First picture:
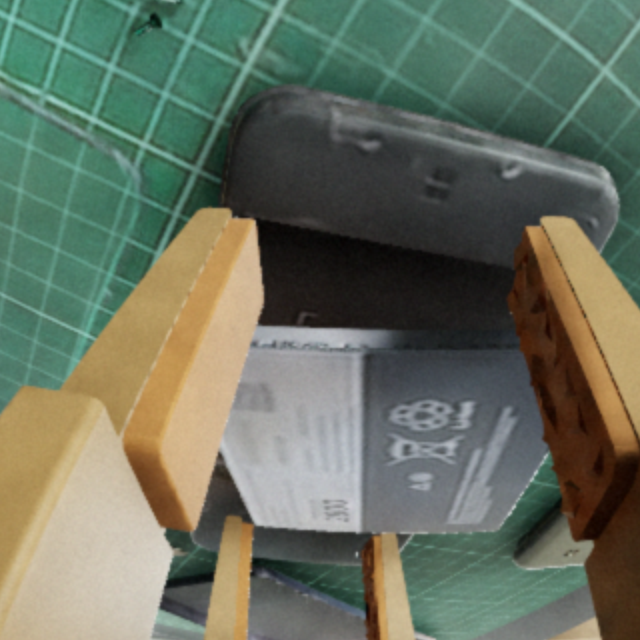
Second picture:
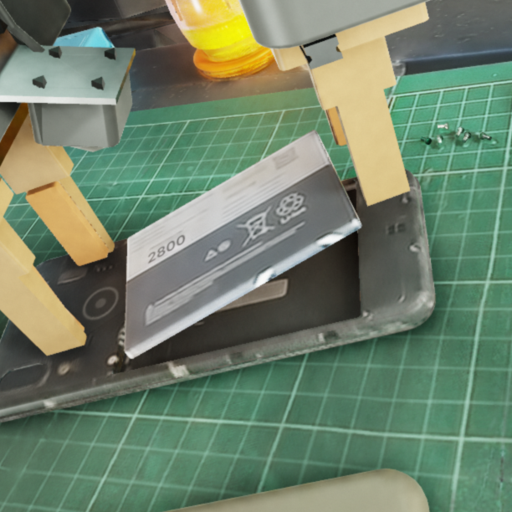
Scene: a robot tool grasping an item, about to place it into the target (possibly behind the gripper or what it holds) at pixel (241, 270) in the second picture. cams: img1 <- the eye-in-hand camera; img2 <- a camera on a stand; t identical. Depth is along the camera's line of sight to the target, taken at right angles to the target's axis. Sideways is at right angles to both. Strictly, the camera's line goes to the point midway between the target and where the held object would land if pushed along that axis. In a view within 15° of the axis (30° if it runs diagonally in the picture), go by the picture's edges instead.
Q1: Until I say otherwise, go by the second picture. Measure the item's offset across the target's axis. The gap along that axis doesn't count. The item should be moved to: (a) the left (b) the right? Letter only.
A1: a
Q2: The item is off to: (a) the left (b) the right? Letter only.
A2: b
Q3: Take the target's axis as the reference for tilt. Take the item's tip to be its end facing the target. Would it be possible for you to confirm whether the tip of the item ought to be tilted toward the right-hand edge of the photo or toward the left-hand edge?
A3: It ought to be tilted toward the left-hand edge.
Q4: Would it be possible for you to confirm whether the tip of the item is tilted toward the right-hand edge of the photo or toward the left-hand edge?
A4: It is tilted toward the right-hand edge.
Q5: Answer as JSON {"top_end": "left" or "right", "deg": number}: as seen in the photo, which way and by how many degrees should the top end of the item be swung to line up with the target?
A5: {"top_end": "right", "deg": 6}
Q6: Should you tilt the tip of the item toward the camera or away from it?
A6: away
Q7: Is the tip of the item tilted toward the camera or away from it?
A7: toward
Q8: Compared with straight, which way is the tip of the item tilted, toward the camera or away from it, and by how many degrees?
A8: Toward the camera, 6°
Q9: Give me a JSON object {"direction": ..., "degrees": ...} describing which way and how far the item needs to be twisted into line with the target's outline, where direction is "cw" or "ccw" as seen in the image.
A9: {"direction": "cw", "degrees": 14}
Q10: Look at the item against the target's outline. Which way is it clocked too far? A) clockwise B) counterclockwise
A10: B
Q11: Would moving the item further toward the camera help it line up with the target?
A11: No
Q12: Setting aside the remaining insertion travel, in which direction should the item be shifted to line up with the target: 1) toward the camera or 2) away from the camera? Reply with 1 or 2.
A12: 2
